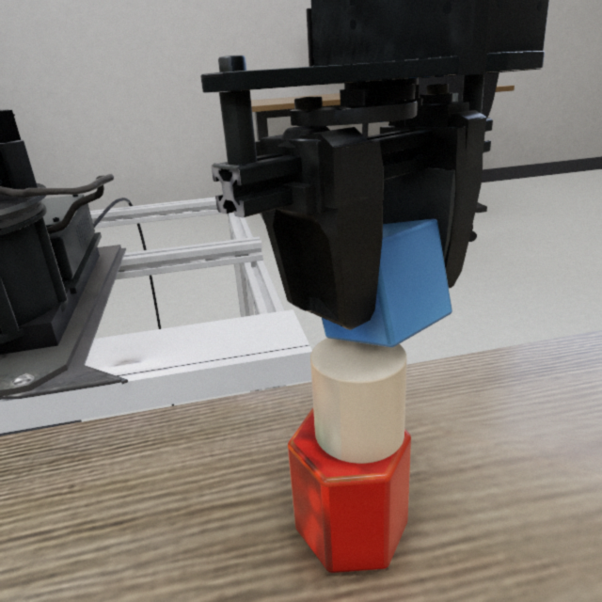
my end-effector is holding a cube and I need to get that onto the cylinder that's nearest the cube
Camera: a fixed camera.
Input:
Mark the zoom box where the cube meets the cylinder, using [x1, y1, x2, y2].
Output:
[250, 240, 490, 480]
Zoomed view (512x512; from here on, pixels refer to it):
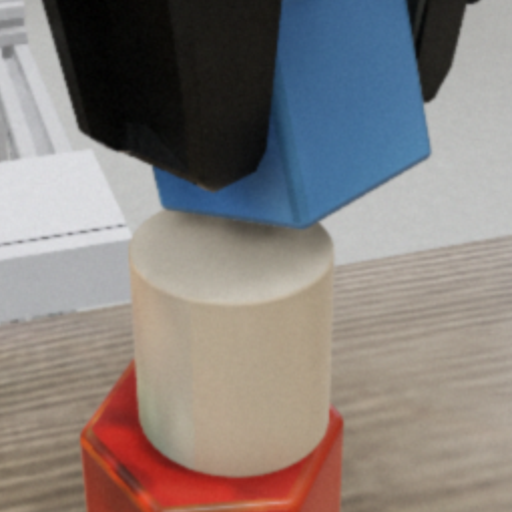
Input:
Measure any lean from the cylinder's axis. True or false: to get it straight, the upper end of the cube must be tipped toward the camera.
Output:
True
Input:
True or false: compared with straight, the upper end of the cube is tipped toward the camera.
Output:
False
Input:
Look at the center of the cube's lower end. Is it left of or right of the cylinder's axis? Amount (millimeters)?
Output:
Right, 9.2 mm
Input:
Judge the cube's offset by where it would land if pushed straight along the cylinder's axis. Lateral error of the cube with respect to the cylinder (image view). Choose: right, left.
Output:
Right
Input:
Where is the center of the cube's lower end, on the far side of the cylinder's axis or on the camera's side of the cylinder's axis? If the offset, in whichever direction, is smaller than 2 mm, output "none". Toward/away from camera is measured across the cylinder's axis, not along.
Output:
Far side
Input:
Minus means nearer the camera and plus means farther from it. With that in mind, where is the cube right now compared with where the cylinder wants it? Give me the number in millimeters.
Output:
+9.6 mm
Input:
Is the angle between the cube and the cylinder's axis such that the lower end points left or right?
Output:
Right
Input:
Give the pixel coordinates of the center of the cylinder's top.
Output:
(230, 243)
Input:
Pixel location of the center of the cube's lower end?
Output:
(294, 184)
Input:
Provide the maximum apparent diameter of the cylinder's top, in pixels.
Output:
207 px
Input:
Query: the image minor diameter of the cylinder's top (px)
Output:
107 px
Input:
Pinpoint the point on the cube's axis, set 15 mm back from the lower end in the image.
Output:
(275, 86)
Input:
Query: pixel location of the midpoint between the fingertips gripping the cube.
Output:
(275, 123)
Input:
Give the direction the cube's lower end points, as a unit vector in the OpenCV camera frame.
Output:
[0.23, 0.95, 0.23]
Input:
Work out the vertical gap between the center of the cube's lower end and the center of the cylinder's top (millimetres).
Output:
4.3 mm
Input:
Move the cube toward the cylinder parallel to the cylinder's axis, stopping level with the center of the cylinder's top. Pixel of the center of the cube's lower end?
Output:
(294, 210)
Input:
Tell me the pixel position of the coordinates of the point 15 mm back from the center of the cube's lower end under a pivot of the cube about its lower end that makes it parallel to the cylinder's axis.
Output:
(296, 89)
